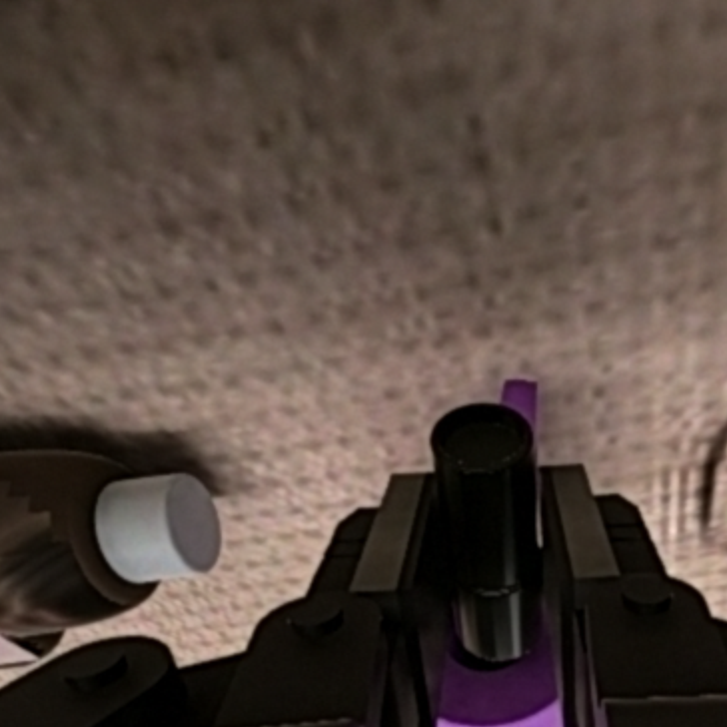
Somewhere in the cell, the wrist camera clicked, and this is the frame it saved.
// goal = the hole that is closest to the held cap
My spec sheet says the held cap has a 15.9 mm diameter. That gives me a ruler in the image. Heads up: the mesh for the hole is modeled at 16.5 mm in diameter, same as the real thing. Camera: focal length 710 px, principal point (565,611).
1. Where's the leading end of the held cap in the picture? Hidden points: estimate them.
(500,623)
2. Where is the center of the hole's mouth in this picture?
(487,629)
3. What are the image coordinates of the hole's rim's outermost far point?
(482,590)
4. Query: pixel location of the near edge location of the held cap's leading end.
(505,661)
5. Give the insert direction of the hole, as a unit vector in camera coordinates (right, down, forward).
[-0.03, 0.49, 0.87]
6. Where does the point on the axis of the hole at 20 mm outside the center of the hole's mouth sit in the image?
(479,570)
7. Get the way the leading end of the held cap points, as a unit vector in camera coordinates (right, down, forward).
[-0.02, 0.58, 0.82]
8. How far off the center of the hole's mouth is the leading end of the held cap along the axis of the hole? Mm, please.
1.5 mm
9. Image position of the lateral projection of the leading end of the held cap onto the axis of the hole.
(486,626)
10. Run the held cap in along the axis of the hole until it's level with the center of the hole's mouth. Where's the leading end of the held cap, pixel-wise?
(501,627)
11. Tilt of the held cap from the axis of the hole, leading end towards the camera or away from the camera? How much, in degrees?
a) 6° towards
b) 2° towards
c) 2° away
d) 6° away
a
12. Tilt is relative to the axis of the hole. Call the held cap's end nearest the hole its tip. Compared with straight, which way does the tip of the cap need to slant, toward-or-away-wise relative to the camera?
Away from the camera
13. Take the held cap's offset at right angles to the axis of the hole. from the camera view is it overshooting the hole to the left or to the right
to the right
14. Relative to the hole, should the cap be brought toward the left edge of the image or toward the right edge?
It should be brought toward the left edge.
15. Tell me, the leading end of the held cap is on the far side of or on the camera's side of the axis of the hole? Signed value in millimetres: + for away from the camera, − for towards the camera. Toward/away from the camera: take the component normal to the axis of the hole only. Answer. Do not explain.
0.1
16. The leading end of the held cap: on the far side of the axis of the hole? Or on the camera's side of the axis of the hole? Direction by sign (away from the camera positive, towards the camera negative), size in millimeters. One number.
0.1
